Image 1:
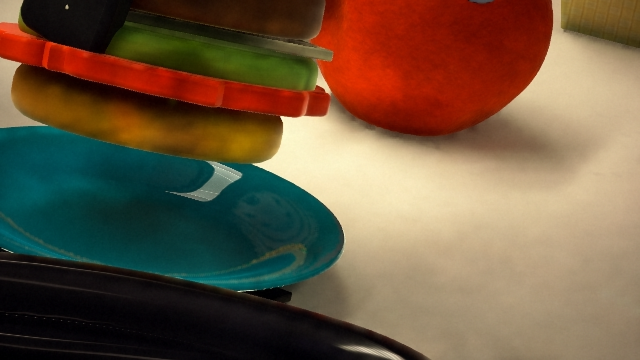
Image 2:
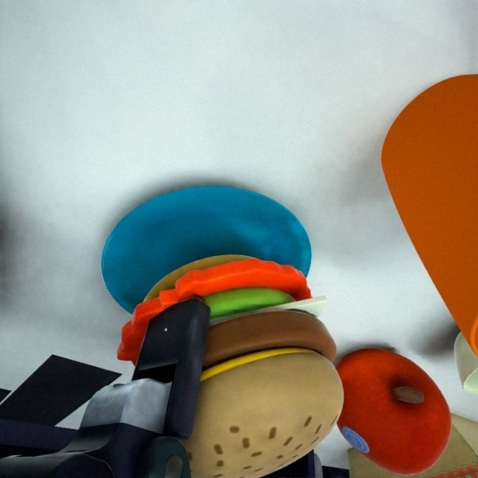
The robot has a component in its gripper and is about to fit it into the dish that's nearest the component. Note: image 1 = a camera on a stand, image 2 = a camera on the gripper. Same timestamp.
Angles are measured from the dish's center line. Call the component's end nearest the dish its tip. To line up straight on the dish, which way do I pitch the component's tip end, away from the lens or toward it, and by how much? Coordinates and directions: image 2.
Away from the lens, 4.9°
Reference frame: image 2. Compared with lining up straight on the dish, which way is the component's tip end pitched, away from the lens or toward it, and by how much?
Toward the lens, 4.9°
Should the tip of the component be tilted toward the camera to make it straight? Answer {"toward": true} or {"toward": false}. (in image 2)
{"toward": false}
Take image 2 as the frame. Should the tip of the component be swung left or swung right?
It should be swung right.
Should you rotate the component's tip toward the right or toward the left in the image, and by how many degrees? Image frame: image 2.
Toward the right, 9.0°
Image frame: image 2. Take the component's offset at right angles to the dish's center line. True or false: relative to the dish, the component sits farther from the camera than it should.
False
